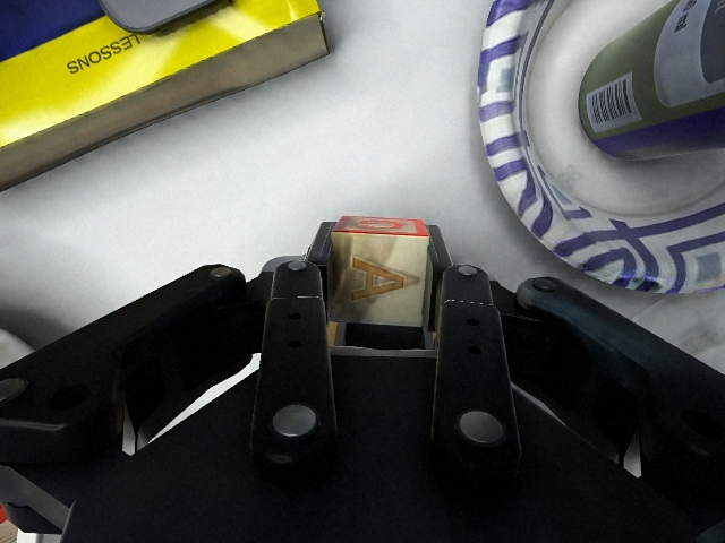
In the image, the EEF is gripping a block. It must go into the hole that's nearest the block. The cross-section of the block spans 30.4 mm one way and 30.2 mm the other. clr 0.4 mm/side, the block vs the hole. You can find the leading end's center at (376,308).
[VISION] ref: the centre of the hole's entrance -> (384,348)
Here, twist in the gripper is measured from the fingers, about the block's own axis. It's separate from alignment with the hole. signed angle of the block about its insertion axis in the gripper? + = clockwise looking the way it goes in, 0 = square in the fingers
+2.2°

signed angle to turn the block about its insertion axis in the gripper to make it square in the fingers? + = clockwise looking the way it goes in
-2.2°
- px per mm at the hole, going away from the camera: 1.8
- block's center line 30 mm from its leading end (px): (381,225)
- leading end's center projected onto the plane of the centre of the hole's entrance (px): (373,343)

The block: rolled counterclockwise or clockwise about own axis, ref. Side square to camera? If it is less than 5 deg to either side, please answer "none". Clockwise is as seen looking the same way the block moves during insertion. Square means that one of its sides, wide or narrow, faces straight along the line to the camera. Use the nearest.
none
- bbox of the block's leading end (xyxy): [328, 291, 422, 328]

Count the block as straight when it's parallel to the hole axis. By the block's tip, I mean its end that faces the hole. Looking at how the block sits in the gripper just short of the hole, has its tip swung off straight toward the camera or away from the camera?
Its tip has swung 15.3° toward the camera.

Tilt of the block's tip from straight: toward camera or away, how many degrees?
Toward, 15.3°

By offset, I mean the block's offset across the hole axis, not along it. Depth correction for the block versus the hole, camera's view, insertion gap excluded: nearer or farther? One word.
nearer

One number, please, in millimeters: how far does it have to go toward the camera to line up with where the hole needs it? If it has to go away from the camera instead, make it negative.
+2 mm
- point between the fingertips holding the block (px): (377,252)
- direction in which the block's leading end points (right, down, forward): [-0.04, 0.96, 0.29]

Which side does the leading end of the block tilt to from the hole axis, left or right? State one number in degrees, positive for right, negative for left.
1.2

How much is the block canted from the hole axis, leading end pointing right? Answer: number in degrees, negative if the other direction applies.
1.2
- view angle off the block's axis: 68.6 deg
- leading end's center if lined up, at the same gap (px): (387,312)
